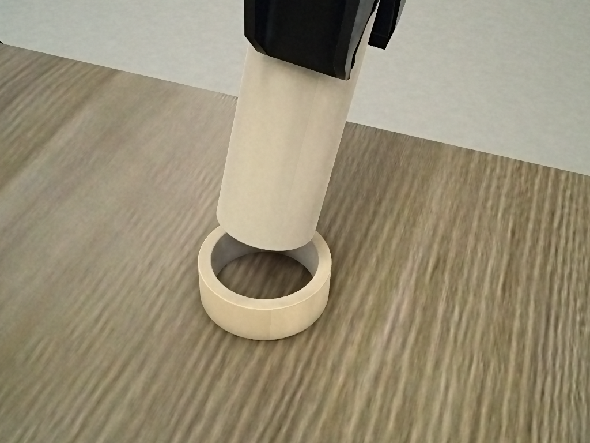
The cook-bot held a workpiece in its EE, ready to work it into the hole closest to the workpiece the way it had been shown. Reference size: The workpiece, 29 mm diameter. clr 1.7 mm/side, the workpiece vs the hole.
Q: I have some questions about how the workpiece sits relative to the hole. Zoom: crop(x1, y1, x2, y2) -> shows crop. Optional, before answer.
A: crop(100, 30, 450, 380)
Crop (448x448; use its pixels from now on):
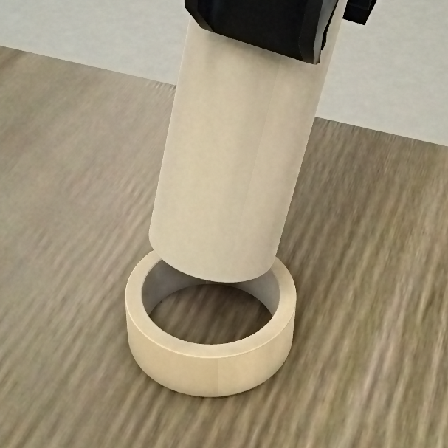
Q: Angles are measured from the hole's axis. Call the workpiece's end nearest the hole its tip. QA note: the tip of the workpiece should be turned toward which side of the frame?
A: Right
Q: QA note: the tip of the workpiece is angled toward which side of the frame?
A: Left
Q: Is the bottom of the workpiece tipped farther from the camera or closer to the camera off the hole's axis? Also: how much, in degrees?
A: closer, 9.7°
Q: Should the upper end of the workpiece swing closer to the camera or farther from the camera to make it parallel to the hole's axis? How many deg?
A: closer, 9.7°
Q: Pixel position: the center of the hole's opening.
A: (211, 291)
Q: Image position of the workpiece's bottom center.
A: (212, 244)
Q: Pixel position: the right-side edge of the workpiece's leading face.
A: (274, 254)
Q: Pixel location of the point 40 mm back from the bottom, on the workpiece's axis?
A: (250, 83)
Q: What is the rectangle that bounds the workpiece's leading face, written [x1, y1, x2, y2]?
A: [148, 209, 274, 283]
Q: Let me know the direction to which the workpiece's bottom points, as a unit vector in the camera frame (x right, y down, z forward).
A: [-0.22, 0.82, 0.53]
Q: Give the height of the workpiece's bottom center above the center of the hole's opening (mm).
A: 15 mm
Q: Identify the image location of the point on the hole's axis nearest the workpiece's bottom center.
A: (211, 244)
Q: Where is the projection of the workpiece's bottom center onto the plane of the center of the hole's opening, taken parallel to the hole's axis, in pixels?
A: (211, 290)
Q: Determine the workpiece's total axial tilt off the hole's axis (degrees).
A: 14.4°
